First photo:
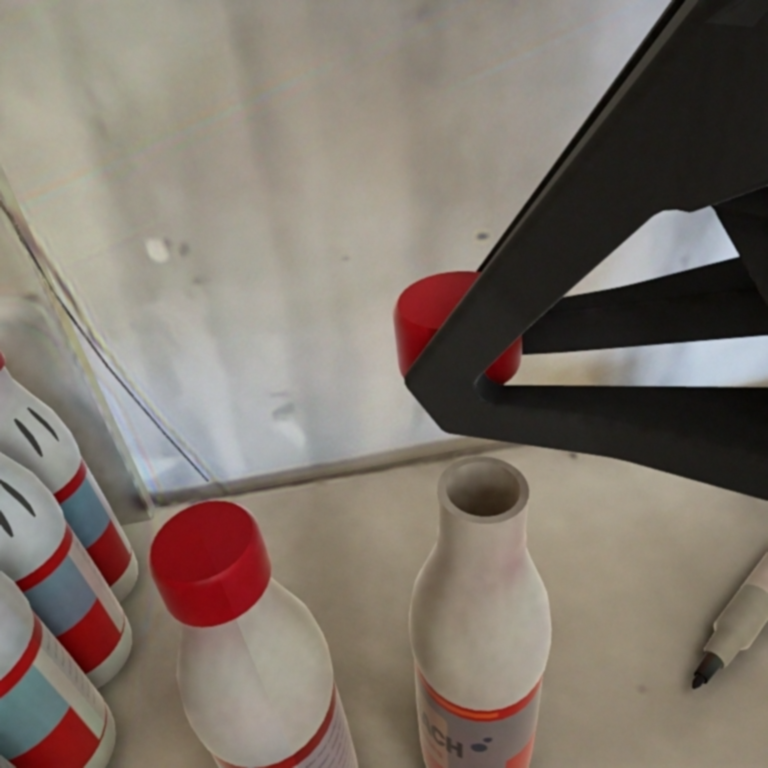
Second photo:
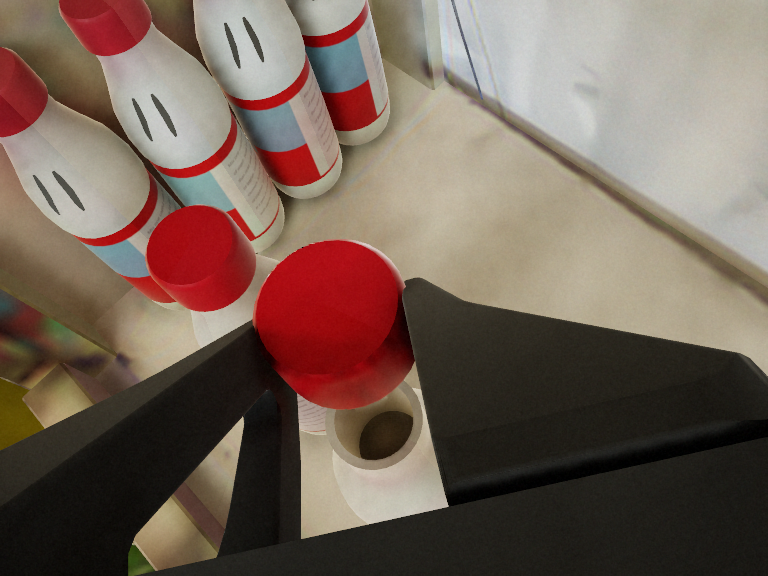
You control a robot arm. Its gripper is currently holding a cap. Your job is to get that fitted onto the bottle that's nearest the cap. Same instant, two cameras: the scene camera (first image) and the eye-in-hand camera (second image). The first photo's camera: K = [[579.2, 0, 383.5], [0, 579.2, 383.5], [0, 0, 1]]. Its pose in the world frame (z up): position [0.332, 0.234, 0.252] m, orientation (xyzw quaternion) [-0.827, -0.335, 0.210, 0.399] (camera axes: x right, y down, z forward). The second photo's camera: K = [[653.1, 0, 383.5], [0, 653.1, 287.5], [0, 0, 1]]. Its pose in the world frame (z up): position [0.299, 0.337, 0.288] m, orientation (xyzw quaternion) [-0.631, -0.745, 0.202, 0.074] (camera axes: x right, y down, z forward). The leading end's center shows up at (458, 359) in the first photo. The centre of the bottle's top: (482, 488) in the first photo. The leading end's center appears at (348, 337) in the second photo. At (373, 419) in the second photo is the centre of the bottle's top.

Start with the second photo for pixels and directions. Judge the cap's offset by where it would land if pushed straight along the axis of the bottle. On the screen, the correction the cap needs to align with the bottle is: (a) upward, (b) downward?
(b) downward
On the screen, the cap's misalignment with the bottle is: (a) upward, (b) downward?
(a) upward
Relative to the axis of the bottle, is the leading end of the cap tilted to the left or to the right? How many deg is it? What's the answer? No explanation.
Right, 2°
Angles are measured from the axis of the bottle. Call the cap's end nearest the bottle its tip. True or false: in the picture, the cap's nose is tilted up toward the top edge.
False
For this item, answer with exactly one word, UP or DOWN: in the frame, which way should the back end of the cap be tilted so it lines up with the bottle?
DOWN
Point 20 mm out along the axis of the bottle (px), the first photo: (484, 422)
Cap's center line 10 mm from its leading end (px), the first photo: (456, 317)
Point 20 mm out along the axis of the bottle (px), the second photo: (356, 396)
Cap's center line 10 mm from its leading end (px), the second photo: (333, 315)
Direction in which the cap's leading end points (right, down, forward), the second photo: [0.19, 0.42, 0.89]
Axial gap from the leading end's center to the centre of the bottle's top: 33.6 mm
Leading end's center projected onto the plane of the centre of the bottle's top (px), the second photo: (378, 388)
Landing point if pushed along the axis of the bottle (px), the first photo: (459, 474)
